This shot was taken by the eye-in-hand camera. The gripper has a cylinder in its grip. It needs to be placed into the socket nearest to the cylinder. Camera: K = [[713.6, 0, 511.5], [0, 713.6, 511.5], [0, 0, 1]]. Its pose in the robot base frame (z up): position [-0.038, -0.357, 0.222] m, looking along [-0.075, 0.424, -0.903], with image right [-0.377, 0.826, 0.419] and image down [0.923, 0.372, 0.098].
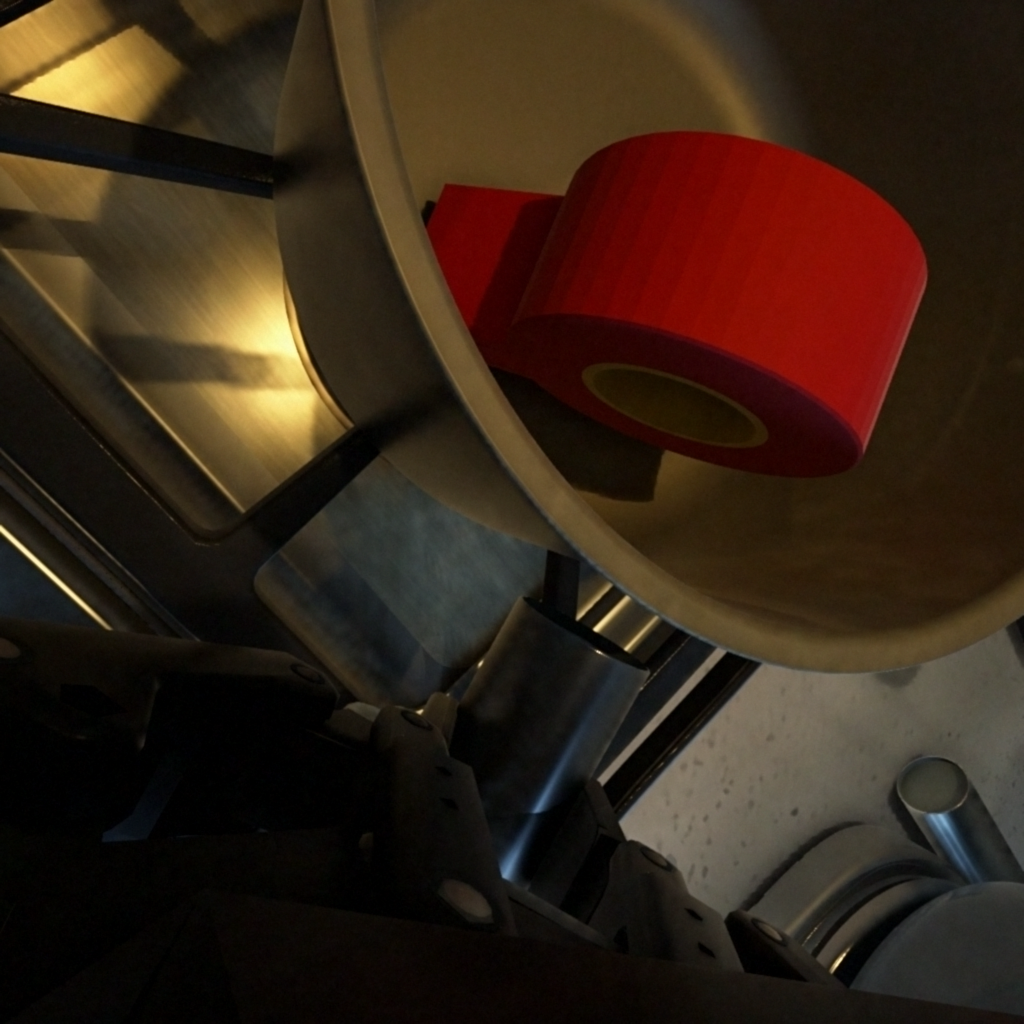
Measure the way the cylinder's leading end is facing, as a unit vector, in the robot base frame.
[-0.99, 0.08, 0.13]
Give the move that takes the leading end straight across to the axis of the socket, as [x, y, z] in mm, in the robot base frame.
[0.0, -4.6, 6.5]
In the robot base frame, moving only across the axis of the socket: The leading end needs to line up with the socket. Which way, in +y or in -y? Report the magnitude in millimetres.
-y, 4.6 mm
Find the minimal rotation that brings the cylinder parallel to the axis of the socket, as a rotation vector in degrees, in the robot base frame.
[0, -7, 4]
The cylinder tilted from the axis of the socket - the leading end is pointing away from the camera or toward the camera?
toward
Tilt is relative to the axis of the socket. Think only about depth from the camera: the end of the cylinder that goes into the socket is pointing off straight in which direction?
Toward the camera
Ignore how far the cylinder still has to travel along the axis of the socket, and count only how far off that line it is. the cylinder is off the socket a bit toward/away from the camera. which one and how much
away, 7.9 mm
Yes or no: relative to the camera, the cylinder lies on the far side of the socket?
Yes
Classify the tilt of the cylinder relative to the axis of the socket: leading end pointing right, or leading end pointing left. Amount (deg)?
right, 8°
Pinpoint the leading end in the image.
x=584, y=632
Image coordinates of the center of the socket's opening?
x=671, y=408
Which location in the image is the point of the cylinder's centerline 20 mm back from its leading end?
x=537, y=715
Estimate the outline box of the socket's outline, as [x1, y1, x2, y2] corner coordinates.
[592, 369, 756, 443]
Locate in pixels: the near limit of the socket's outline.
x=681, y=382
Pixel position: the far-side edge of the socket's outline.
x=663, y=428
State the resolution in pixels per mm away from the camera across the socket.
1.4
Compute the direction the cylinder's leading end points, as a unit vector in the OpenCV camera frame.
[0.49, -0.87, -0.01]
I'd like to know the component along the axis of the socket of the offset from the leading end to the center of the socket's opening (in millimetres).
49.1 mm
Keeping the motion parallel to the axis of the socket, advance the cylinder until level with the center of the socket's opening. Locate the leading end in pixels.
x=668, y=418
